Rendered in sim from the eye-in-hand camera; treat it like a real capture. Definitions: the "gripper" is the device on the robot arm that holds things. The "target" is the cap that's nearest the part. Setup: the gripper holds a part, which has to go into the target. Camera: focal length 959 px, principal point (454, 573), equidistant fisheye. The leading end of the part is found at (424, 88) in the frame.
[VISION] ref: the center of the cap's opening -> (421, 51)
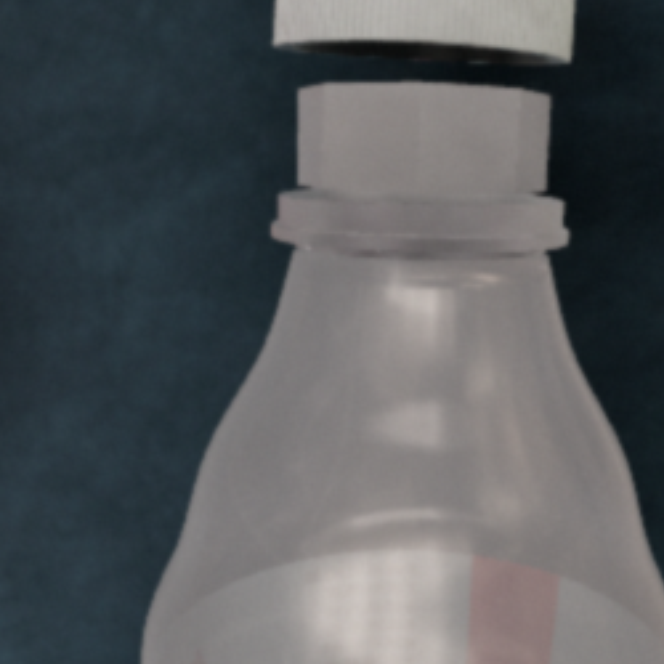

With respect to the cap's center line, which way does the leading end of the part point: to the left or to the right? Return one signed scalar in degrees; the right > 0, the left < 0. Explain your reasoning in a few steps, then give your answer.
Leading end at (424, 88)
50 mm back along its center line: (411, 523)
If it were straight, that would be at (401, 518)
The difference has a component of 10.3 px to the right
At about 8.37 px/mm, that's 10.3 / 8.37 = 1.2 mm
Its tail end leans asin(1.2 / 50) = 1° that way, so its leading end points to the left
Final answer: -1

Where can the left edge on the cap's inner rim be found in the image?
(292, 48)

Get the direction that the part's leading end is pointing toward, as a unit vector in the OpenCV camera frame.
[0.04, -0.90, -0.44]

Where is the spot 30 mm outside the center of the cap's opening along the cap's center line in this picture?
(406, 315)

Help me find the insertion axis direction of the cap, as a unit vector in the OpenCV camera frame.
[0.06, -0.89, -0.46]

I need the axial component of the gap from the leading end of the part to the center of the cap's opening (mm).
4.2

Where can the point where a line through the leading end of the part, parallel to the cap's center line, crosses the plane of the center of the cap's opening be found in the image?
(426, 50)

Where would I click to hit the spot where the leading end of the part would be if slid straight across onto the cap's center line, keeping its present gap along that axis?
(419, 88)
